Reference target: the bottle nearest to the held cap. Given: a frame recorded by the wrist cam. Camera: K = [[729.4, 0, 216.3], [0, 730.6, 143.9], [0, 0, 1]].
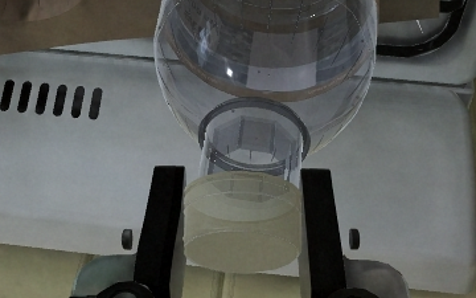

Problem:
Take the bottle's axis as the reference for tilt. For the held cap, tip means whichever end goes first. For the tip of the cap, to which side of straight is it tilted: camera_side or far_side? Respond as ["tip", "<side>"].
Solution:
["tip", "camera_side"]
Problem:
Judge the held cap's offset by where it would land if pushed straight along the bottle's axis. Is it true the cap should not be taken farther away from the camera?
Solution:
No
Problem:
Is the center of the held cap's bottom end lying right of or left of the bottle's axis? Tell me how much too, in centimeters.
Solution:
Left, 0.1 cm
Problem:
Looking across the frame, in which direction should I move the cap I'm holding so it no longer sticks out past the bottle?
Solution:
To the right.
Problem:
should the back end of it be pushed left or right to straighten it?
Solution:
left
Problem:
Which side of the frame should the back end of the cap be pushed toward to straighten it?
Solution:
Left
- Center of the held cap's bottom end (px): [242, 199]
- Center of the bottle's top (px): [249, 174]
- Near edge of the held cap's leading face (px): [246, 170]
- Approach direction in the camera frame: [0.12, -0.74, 0.66]
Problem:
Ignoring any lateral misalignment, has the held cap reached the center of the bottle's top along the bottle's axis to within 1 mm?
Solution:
No
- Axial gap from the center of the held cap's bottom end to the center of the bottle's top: 1.1 cm
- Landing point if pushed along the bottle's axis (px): [246, 163]
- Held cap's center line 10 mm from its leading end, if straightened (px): [237, 235]
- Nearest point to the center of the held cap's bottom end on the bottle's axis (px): [245, 210]
